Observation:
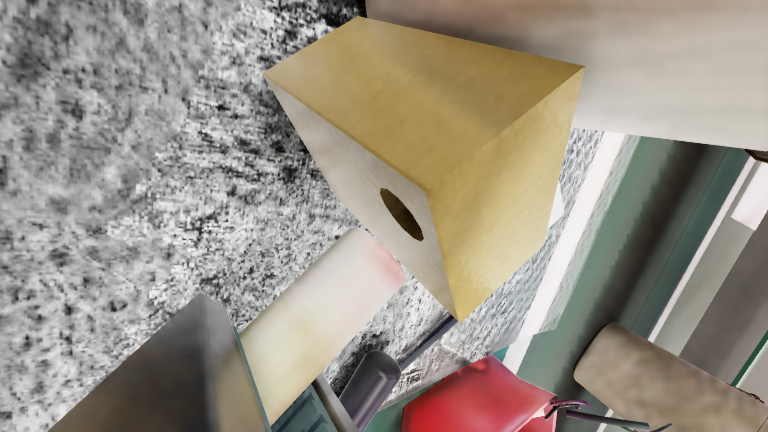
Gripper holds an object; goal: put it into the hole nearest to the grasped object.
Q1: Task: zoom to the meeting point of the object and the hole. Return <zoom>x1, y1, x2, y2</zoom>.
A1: <zoom>180, 22, 590, 432</zoom>
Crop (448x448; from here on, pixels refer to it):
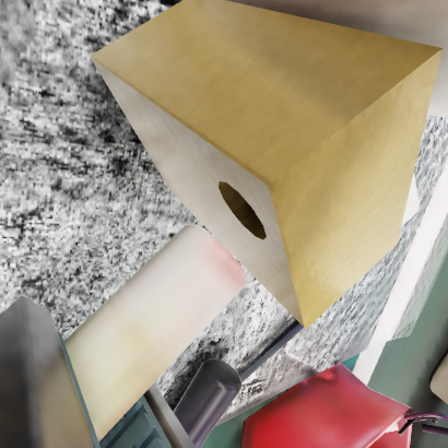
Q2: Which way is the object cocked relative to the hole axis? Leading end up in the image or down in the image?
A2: Up
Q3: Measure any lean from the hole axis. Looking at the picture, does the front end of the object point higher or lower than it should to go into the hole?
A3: higher
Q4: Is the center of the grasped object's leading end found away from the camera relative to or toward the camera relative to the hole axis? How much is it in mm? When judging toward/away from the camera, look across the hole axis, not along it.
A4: Toward, 15 mm
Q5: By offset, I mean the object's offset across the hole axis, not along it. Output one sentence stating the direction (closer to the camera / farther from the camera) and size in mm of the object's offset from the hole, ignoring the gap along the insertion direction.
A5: The object is 15 mm closer to the camera.
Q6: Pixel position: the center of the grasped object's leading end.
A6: (220, 249)
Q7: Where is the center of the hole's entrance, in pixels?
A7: (241, 210)
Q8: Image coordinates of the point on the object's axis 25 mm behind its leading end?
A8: (90, 381)
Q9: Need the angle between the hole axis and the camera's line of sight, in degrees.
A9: 76°
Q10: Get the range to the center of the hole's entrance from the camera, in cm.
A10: 6.8 cm
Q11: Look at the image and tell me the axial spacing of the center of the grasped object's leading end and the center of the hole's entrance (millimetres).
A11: 10 mm
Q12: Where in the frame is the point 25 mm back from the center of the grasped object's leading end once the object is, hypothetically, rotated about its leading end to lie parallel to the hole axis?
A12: (78, 364)
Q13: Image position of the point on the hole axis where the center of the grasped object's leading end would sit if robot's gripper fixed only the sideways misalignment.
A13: (201, 242)
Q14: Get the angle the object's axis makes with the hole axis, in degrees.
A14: 6°
